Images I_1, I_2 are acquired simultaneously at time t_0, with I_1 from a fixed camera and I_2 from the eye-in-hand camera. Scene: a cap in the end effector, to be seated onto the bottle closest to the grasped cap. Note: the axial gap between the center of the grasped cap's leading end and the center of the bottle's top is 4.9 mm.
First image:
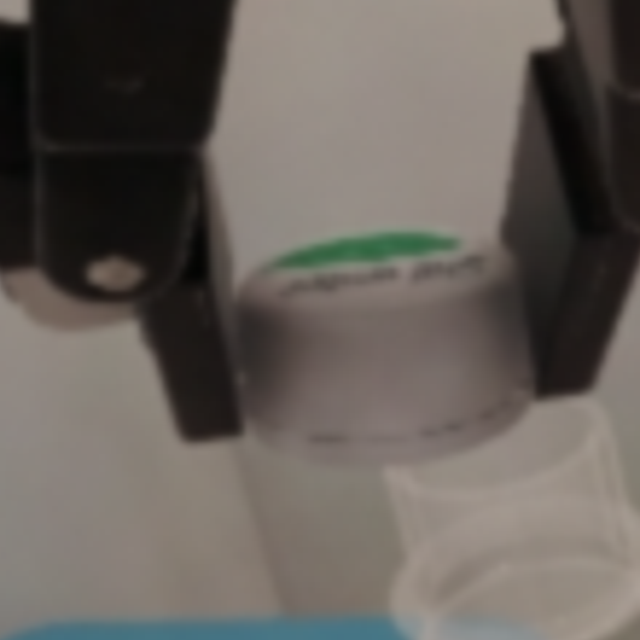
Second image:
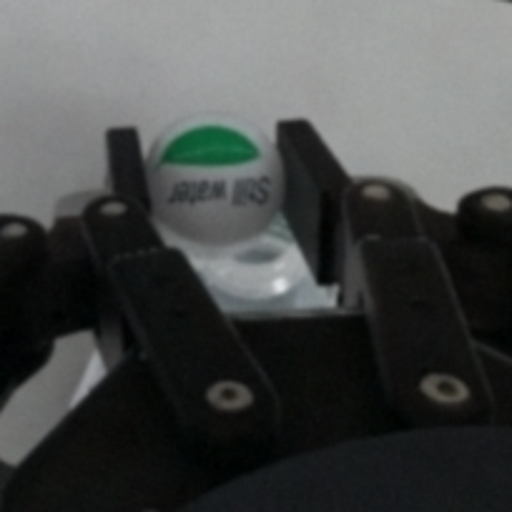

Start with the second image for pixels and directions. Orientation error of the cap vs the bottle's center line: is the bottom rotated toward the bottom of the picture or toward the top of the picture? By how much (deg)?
1° up
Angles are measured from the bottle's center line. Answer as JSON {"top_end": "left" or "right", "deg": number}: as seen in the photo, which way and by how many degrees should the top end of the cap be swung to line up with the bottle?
{"top_end": "left", "deg": 9}
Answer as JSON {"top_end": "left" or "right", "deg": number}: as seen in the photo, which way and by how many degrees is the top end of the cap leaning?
{"top_end": "right", "deg": 9}
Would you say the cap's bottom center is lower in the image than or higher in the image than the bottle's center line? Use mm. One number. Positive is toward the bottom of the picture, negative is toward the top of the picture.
-5.8
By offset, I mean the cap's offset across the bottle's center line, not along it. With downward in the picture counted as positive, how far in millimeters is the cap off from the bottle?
-5.8 mm
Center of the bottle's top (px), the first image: (494,438)
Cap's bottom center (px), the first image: (389,401)
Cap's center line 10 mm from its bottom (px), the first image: (381,319)
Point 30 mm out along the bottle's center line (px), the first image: (431,183)
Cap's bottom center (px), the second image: (206,192)
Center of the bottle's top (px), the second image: (252,219)
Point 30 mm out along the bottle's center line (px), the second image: (253,186)
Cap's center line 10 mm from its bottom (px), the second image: (211,182)
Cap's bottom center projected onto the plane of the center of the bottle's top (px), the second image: (207,197)
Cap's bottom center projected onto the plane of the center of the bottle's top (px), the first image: (400,440)
